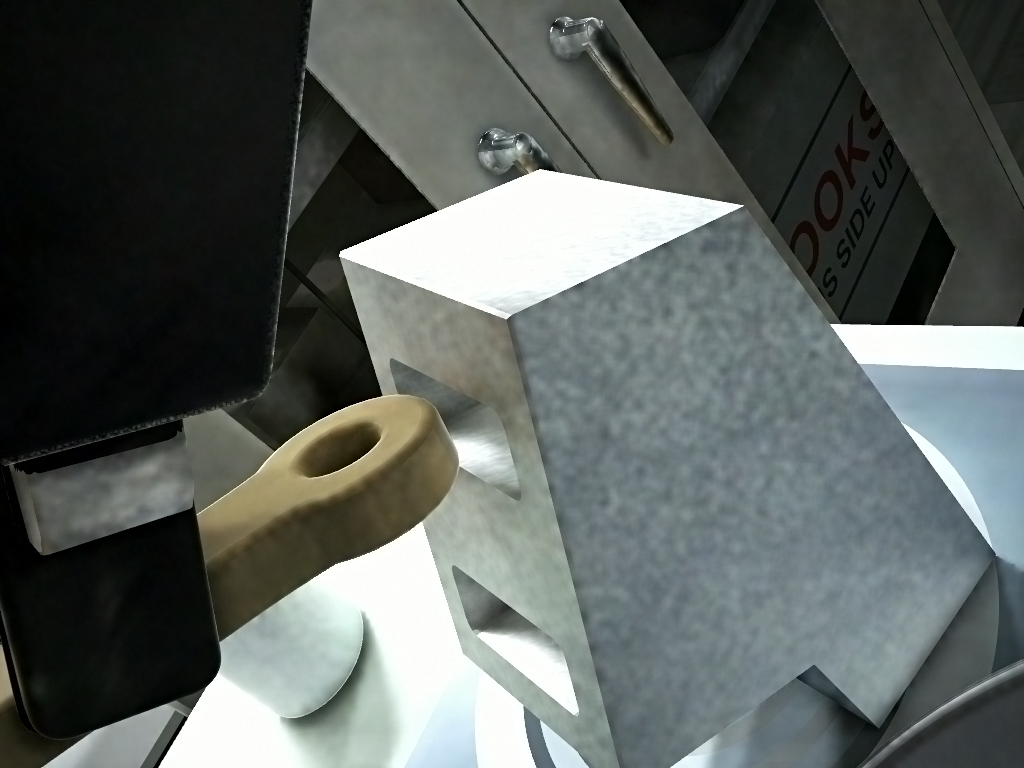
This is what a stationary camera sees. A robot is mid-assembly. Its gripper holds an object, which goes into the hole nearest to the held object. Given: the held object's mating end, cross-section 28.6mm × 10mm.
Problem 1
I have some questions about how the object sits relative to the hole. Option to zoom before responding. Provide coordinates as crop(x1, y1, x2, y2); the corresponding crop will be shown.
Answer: crop(160, 190, 650, 680)
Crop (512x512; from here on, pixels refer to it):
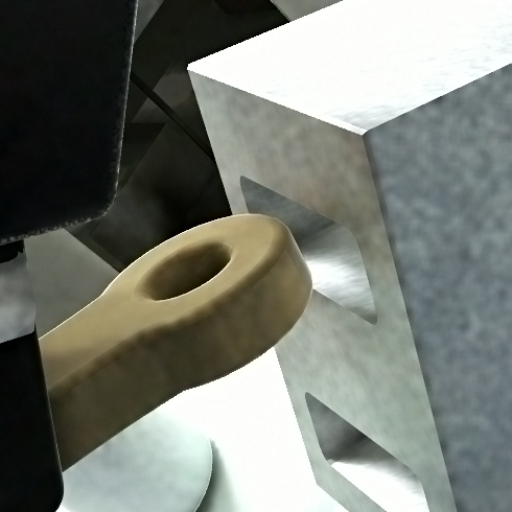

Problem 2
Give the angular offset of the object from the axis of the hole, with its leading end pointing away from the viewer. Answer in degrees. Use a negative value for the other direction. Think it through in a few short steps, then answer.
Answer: If it were straight, the object would be seen about 70° from end-on
It's seen about 73° from end-on
Its rear end leans 73 - 70 = 3° away from the viewer, so its leading end points toward the viewer
=> -3

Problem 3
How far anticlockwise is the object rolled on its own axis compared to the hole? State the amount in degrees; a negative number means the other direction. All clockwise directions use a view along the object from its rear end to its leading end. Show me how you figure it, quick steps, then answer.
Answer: Across its leading end, its midline runs from [274, 211] to [303, 270]
Matched to the hole, that would run from [276, 212] to [302, 269]
So it's rolled about 5° anticlockwise
=> 5

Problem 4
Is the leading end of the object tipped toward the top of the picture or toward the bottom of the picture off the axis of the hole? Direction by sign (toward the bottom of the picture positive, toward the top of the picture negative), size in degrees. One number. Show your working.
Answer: Leading end at [289, 241]
30 mm back along its center line: [102, 367]
If it were straight, that would be at [89, 341]
The difference has a component of 29.4 px toward the bottom of the picture
At about 7.89 px/mm, that's 29.4 / 7.89 = 3.7 mm
Its rear end leans asin(3.7 / 30) = 7° that way, so its leading end points toward the top of the picture
=> -7

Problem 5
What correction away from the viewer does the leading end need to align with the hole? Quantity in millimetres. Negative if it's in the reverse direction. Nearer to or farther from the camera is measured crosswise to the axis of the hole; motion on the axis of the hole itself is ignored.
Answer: 2.7
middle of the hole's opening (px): [304, 246]
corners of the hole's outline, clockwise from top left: [236, 172], [355, 232], [381, 329], [262, 257]
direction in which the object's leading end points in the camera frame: [0.77, -0.52, 0.37]
